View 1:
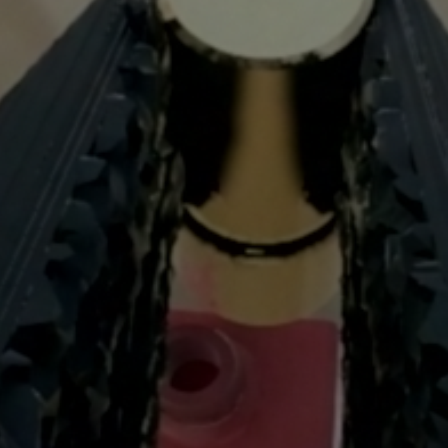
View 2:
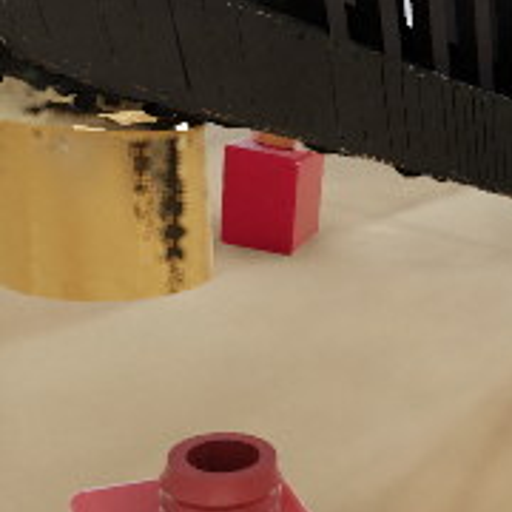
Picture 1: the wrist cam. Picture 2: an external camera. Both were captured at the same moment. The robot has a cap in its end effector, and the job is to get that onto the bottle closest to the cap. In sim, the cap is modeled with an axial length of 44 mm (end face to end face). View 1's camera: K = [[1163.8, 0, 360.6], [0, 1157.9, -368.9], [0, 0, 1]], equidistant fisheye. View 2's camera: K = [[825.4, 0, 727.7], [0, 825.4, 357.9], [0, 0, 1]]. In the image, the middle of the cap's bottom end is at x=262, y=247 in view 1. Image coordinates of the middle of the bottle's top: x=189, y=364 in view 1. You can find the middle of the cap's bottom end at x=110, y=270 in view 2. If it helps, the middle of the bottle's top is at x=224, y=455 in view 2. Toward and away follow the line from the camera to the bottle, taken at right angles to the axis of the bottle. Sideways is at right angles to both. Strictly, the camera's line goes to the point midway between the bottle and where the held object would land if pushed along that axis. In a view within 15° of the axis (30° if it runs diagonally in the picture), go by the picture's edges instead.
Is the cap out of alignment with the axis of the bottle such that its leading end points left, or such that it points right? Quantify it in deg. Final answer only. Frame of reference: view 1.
4° left

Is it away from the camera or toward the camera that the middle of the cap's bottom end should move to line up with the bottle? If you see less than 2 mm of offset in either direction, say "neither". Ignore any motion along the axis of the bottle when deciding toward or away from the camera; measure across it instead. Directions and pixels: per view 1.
Toward

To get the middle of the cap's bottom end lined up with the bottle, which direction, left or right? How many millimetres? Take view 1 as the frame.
10 mm left

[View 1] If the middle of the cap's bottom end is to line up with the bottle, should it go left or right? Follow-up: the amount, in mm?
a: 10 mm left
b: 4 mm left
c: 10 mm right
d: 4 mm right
a

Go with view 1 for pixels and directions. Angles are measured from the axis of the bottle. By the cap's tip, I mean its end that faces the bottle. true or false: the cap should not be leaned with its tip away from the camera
false

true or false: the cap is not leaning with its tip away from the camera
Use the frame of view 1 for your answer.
true
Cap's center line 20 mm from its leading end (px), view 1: x=262, y=148
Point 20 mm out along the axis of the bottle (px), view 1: x=165, y=307
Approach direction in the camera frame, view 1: [-0.01, 0.79, 0.61]
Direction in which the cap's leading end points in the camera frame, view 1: [-0.07, 0.83, 0.55]
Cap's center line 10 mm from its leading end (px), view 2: x=99, y=167
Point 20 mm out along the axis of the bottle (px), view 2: x=232, y=279
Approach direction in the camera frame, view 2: [-0.25, 0.90, 0.35]
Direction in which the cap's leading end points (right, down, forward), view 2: [-0.17, 0.91, 0.37]
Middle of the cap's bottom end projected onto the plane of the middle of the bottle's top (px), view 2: x=111, y=430
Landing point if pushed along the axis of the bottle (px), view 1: x=271, y=304
